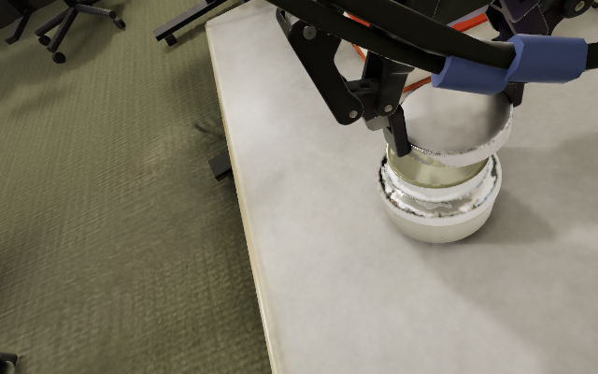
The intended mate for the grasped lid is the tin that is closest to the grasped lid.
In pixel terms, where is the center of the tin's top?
(435, 146)
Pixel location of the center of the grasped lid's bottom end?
(450, 126)
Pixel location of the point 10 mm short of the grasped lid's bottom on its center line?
(449, 114)
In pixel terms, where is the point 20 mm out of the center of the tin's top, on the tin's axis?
(436, 124)
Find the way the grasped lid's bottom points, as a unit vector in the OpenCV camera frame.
[0.36, 0.56, 0.75]
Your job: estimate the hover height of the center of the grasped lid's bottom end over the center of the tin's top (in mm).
6.0 mm
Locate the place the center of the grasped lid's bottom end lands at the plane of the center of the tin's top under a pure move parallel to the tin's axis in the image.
(450, 132)
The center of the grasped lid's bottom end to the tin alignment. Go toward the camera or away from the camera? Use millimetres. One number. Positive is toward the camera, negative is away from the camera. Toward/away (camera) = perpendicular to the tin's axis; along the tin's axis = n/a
10.7
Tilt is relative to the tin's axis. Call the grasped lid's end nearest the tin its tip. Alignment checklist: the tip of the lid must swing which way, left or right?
left
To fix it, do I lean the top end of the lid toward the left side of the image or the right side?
Right side
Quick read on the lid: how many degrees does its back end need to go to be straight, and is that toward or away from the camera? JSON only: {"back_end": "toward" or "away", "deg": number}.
{"back_end": "toward", "deg": 2}
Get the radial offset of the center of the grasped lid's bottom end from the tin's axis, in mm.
13.3 mm
